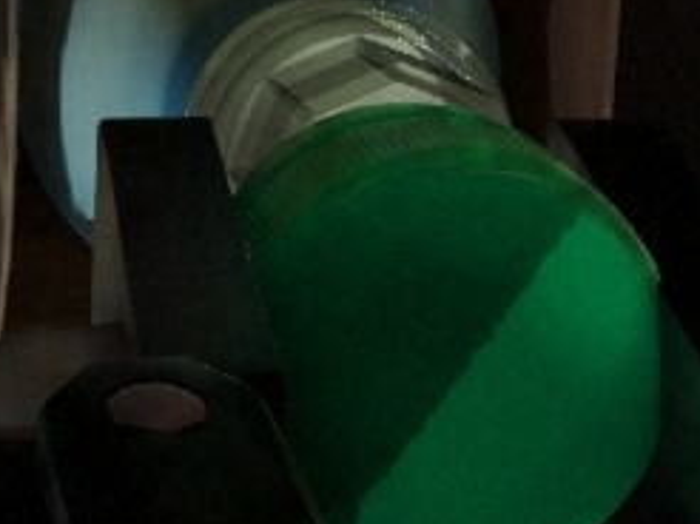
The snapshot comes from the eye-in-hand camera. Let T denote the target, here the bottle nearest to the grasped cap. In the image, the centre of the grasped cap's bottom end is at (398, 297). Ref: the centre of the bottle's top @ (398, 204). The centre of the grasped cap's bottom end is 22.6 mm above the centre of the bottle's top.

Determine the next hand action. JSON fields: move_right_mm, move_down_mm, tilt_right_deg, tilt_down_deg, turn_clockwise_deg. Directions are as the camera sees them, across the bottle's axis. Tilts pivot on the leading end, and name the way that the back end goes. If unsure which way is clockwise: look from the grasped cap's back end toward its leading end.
{"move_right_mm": 4.7, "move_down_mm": -1.6, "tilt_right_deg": 1, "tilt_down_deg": 1, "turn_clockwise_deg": 0}
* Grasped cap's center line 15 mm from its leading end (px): (448, 353)
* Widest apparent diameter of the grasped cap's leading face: 394 px
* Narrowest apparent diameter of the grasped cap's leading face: 385 px
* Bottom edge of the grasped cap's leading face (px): (396, 491)
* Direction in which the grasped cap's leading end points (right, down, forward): [-0.02, -0.05, 1.00]
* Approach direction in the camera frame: [-0.03, -0.06, 1.00]
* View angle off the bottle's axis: 16°
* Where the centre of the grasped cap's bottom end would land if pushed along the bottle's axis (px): (334, 225)
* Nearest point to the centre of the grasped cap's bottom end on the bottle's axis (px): (471, 272)
